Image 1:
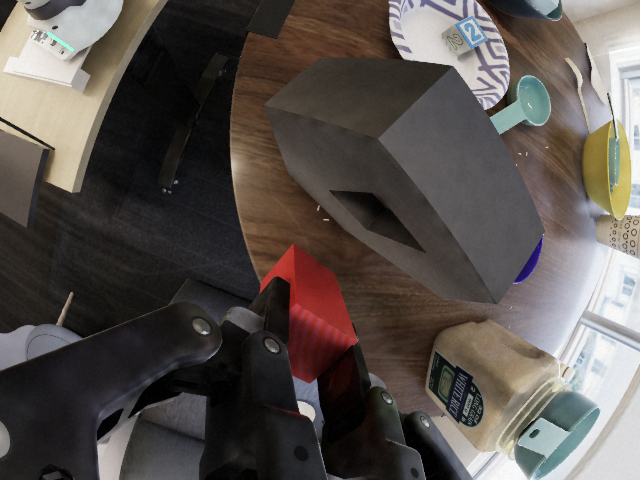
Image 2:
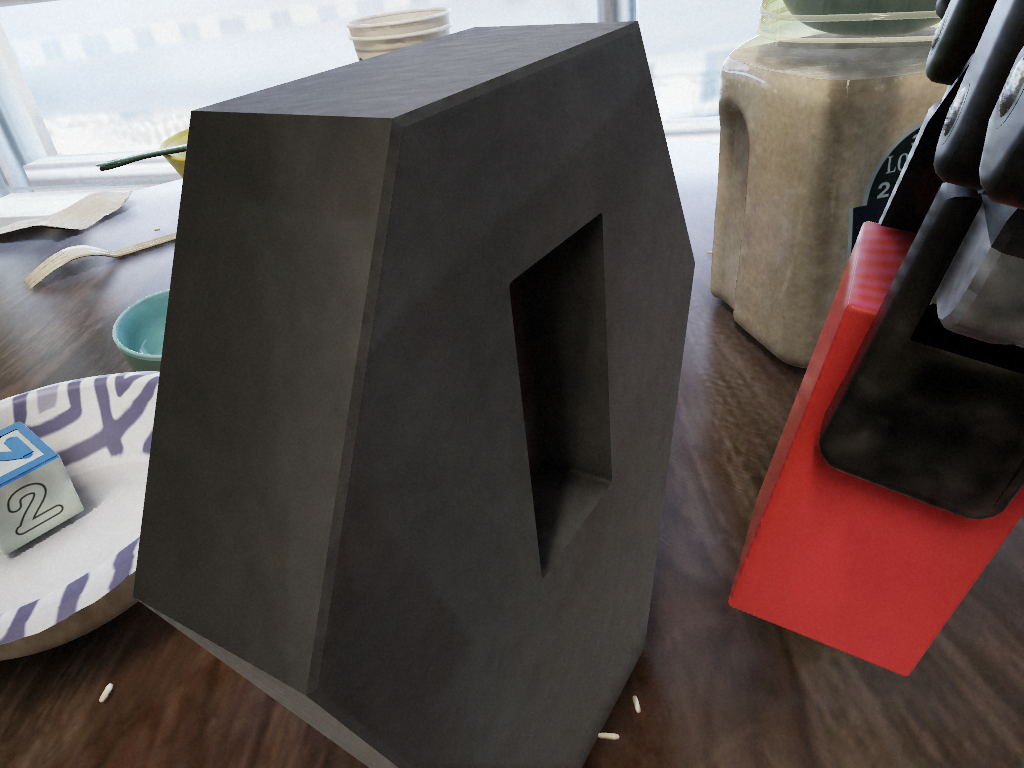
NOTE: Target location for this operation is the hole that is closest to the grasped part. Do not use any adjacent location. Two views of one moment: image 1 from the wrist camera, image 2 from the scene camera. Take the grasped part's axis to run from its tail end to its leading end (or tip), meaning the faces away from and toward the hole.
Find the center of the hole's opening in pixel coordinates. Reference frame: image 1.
(369, 216)

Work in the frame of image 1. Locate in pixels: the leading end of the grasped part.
(320, 284)

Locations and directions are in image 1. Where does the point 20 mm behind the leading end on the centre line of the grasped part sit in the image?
(292, 314)

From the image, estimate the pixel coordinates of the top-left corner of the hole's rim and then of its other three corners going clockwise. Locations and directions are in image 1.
(328, 190), (376, 193), (427, 253), (366, 229)

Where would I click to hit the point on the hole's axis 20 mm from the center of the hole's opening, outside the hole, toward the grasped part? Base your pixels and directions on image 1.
(340, 248)

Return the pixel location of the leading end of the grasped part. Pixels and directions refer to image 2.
(790, 424)

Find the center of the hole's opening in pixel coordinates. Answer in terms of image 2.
(570, 403)

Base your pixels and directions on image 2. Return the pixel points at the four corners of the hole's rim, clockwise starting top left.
(508, 283), (602, 210), (612, 482), (542, 580)

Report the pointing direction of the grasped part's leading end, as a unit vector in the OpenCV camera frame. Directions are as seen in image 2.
[-0.90, -0.31, 0.30]

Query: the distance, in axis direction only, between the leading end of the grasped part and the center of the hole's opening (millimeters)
37.7 mm

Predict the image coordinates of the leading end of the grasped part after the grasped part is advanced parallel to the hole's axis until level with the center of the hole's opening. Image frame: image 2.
(579, 377)

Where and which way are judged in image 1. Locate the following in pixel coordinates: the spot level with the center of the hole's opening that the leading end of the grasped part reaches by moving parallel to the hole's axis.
(378, 222)

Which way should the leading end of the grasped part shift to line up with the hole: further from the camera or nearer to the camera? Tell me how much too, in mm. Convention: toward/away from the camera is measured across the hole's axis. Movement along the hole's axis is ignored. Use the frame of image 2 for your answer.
nearer, 1.2 mm

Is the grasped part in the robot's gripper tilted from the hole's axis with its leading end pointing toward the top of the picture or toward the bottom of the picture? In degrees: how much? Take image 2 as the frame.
up, 5°

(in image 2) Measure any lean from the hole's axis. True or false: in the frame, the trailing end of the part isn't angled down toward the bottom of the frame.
False

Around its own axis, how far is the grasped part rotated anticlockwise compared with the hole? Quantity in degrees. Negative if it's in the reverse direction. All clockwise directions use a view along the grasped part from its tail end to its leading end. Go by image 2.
0

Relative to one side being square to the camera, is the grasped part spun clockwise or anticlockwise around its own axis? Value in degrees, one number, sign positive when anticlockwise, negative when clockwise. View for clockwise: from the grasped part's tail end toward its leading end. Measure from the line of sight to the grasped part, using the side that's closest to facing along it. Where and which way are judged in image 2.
36

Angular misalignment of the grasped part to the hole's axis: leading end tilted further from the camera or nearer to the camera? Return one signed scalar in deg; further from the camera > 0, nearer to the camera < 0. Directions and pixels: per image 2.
-11

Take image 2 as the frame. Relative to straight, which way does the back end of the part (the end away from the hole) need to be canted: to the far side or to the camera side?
Camera side
